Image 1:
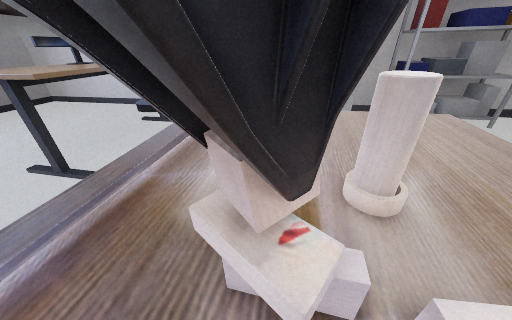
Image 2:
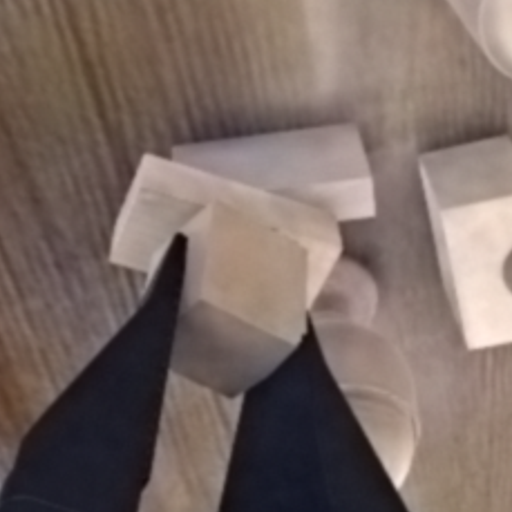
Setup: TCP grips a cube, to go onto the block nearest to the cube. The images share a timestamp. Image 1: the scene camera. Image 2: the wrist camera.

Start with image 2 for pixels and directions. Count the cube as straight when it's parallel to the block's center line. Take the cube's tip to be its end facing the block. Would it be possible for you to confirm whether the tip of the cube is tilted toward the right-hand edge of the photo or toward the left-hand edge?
It is tilted toward the right-hand edge.
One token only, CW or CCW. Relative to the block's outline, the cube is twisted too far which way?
CW
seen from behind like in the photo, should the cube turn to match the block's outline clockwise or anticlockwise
anticlockwise
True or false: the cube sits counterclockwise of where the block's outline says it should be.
False.
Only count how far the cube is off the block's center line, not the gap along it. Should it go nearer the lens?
No
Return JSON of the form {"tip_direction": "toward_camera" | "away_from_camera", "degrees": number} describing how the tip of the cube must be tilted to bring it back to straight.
{"tip_direction": "away_from_camera", "degrees": 6}
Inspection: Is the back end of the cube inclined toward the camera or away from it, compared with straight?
The back end is inclined 6° away from the camera.
